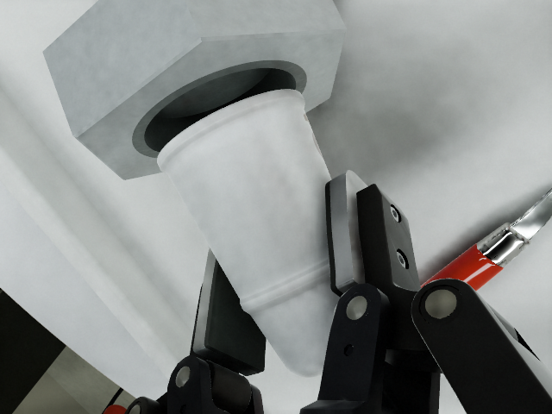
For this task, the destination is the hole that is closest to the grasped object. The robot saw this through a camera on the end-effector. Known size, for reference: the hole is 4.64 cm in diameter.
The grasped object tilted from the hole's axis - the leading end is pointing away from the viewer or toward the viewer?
toward
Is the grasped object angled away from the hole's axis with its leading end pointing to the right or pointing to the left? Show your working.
Leading end at [230, 129]
50 mm back along its center line: [306, 287]
If it were straight, that would be at [298, 291]
The difference has a component of 8.4 px to the right
At about 3.62 px/mm, that's 8.4 / 3.62 = 2.3 mm
Its back end leans asin(2.3 / 50) = 3° that way, so its leading end points to the left
So: left
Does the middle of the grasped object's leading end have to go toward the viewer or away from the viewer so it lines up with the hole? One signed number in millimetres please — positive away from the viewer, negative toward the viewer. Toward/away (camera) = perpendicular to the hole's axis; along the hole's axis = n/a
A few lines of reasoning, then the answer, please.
Leading end at [230, 129], hole at [222, 114]
Gap along the axis ≈ 4.8 mm
Pushed straight in, it lands at [224, 115]
Its miss has a component of 1.3 px away from the viewer
Scale that way ≈ 1.32 px/mm
Offset = 1.3 / 1.32 = 1.0 mm
So: -1.0
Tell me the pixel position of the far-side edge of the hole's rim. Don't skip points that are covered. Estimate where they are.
[232, 139]
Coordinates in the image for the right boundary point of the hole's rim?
[296, 83]
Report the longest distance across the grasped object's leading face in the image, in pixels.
159
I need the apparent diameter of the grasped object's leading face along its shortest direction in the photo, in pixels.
41
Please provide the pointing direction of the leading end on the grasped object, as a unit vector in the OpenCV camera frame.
[-0.43, -0.90, 0.09]
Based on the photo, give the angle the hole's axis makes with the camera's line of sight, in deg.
68
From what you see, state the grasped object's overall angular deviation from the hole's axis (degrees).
6
